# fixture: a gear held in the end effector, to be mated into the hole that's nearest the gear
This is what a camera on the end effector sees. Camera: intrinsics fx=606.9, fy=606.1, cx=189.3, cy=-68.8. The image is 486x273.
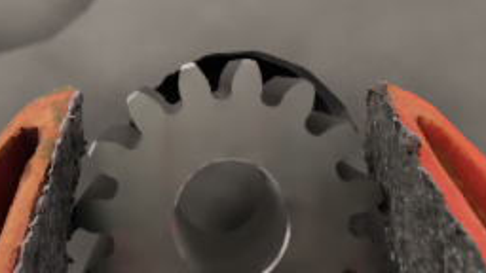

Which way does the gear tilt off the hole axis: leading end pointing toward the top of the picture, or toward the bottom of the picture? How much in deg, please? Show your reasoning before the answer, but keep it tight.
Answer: Leading end at (218, 185)
20 mm back along its center line: (227, 211)
If it were straight, that would be at (226, 208)
The difference has a component of 3.4 px toward the bottom of the picture
At about 7.66 px/mm, that's 3.4 / 7.66 = 0.4 mm
Its back end leans asin(0.4 / 20) = 1° that way, so its leading end points toward the top of the picture
Final answer: up, 1°
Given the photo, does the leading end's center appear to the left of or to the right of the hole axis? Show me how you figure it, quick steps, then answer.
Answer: Leading end at (218, 185), hole at (243, 179)
Gap along the axis ≈ 7.1 mm
Pushed straight in, it lands at (215, 178)
Its miss has a component of 27.4 px to the left
Scale that way ≈ 5.41 px/mm
Offset = 27.4 / 5.41 = 5.1 mm
Final answer: left
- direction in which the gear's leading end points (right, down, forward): [-0.02, 0.22, 0.98]
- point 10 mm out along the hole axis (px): (249, 189)
